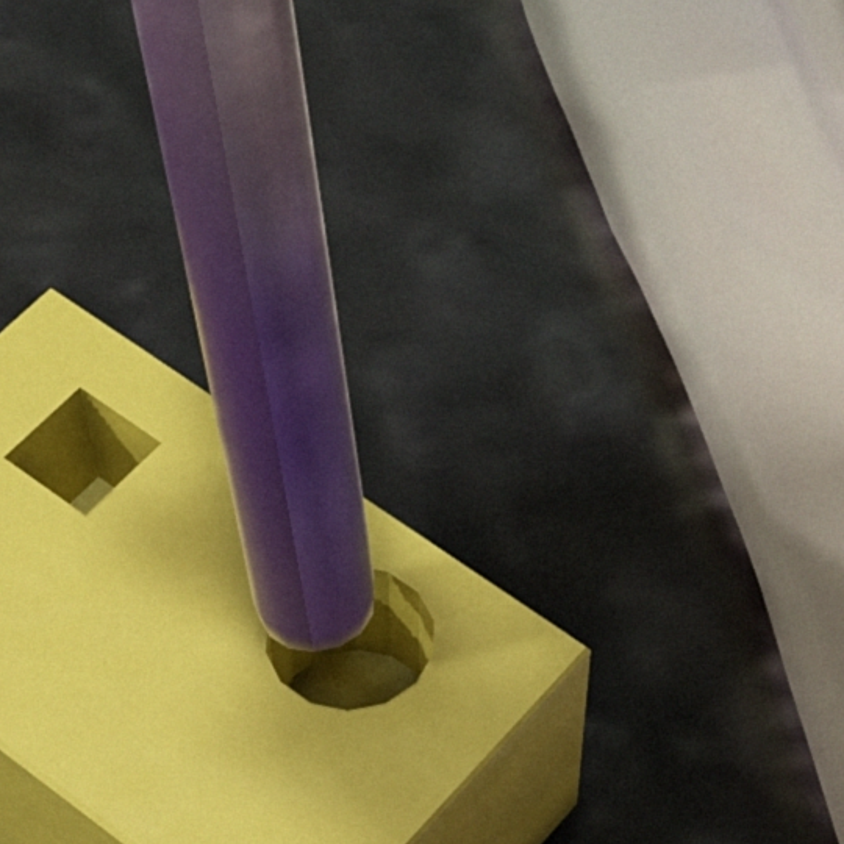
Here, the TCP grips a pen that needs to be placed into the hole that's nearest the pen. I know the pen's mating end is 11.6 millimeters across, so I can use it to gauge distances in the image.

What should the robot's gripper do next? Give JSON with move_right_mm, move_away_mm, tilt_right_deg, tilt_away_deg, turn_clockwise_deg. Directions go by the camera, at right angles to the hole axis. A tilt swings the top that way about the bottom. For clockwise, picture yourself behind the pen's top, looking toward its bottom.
{"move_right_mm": 2.9, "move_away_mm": 0.1, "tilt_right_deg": 3, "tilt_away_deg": -7, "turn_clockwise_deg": 0}

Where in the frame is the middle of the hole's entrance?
(350, 636)

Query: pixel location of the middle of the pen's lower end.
(318, 617)

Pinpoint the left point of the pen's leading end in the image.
(263, 623)

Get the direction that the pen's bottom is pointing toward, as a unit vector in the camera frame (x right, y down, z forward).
[0.09, 0.60, 0.79]

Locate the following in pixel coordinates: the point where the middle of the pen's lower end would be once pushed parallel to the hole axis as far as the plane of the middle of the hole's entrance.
(320, 639)

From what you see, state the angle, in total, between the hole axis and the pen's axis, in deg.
8
